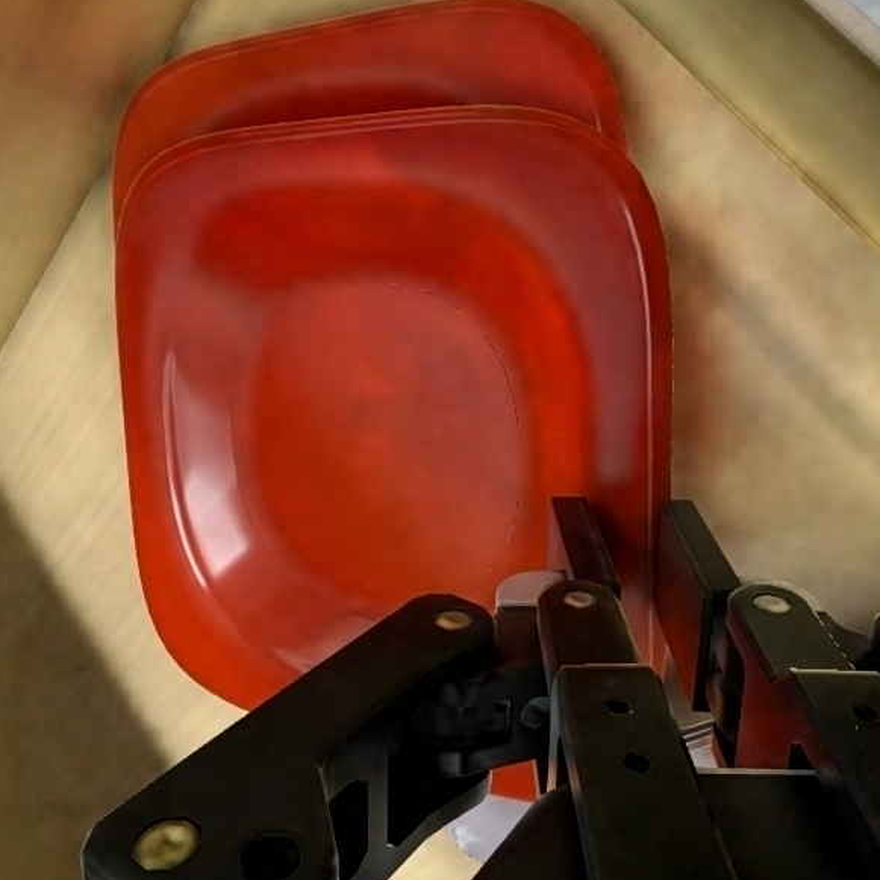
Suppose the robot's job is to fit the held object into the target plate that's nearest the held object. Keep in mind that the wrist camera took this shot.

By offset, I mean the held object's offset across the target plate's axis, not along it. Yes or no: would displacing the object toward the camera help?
No
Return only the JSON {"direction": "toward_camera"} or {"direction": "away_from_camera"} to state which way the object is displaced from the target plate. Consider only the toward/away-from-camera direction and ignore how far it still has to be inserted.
{"direction": "toward_camera"}
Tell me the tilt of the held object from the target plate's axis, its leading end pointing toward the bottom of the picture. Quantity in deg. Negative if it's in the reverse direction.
-1
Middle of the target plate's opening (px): (322, 345)
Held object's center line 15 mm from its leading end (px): (339, 456)
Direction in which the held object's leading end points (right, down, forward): [0.49, -0.14, 0.86]
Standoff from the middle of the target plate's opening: 2.5 mm
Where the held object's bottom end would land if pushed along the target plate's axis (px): (382, 439)
